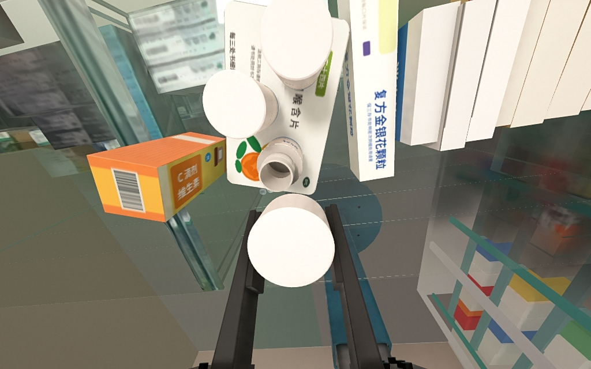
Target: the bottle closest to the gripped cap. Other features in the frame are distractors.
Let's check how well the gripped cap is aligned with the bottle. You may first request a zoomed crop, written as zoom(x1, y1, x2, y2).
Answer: zoom(210, 120, 400, 310)
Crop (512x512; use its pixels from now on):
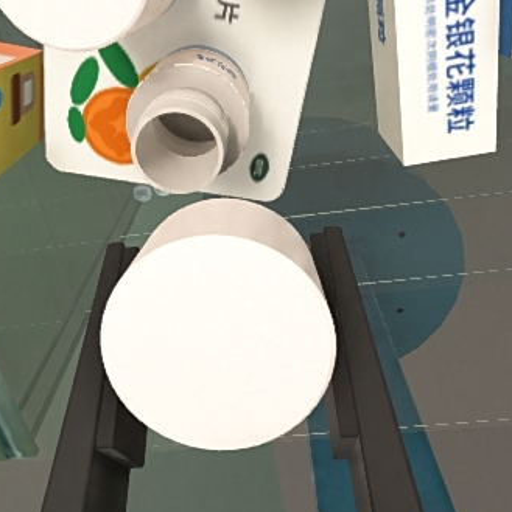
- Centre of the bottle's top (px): (177, 152)
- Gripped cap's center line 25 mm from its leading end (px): (217, 345)
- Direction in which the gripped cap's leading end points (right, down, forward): [0.05, -0.19, 0.98]
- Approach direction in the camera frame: [0.04, -0.41, 0.91]
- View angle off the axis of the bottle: 23 deg
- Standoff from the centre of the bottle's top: 36 mm
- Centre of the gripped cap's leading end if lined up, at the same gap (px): (152, 214)
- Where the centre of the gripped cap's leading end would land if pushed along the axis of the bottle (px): (231, 209)

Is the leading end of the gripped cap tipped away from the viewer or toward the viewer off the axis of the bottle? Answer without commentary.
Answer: Away

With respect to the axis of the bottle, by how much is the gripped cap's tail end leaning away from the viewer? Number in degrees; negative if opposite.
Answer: -13

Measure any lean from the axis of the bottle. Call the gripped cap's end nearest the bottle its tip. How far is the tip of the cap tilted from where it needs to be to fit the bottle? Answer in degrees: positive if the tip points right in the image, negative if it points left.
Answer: +4°

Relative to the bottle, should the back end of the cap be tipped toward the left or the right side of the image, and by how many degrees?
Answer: Toward the right side, 4 degrees

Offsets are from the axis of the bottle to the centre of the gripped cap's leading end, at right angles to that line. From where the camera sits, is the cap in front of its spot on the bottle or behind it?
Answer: behind

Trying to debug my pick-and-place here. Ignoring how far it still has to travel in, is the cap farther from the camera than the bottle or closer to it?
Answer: Farther
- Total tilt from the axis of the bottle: 13 deg
